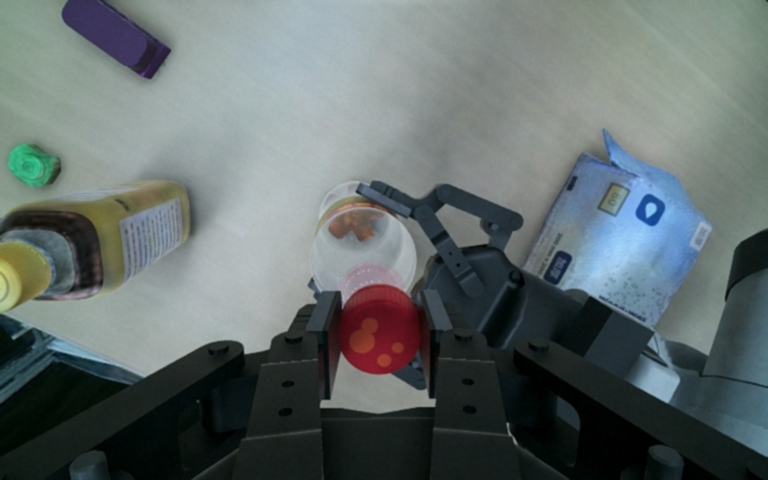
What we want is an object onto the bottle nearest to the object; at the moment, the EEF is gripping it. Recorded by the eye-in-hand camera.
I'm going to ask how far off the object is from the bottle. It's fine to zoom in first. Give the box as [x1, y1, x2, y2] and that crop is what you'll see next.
[310, 250, 480, 420]
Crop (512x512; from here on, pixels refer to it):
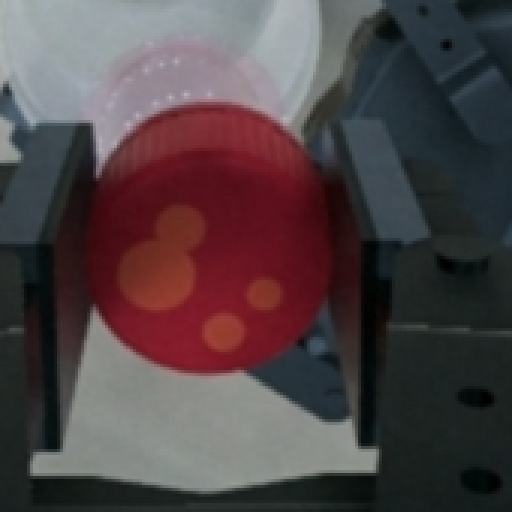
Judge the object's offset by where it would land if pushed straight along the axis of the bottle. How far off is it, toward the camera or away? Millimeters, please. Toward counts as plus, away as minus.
+5 mm
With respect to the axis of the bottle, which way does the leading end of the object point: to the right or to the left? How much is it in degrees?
Right, 6°
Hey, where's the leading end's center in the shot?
[209, 210]
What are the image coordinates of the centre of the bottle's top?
[191, 173]
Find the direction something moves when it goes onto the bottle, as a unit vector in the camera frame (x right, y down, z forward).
[-0.12, -0.23, 0.96]
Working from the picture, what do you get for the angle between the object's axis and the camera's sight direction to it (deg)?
25°
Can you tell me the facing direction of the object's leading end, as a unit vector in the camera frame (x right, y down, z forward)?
[-0.02, -0.24, 0.97]
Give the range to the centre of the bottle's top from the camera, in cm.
18.9 cm
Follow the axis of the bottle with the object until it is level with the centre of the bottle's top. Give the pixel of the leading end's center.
[190, 141]
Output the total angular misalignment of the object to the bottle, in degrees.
6°
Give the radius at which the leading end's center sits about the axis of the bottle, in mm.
5 mm
